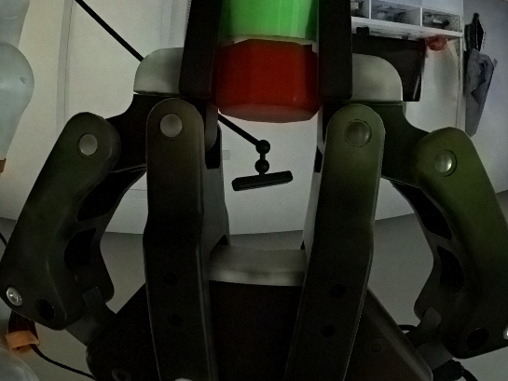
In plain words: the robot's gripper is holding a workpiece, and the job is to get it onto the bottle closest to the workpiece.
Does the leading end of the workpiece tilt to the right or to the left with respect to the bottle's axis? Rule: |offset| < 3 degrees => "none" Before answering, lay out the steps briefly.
Leading end at (269, 59)
10 mm back along its center line: (267, 99)
If it were straight, that would be at (267, 101)
The difference has a component of 0.1 px to the left
At about 4.3 px/mm, that's 0.1 / 4.3 = 0.0 mm
Its tail end leans asin(0.0 / 10) = 0° that way
Final answer: none

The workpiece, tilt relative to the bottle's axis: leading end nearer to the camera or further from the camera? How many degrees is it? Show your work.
If it were straight, the workpiece would be seen about 87° from end-on
It's seen about 69° from end-on
Its tail end leans 87 - 69 = 18° nearer to the camera, so its leading end points further from the camera
Final answer: Further, 18 degrees

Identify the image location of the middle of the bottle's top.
(270, 40)

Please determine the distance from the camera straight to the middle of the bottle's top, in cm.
8.5 cm

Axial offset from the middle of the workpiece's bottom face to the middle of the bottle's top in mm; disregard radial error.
4.3 mm

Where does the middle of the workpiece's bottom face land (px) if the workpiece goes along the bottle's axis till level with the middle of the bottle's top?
(270, 40)

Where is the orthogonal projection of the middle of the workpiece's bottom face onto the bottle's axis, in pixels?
(269, 58)
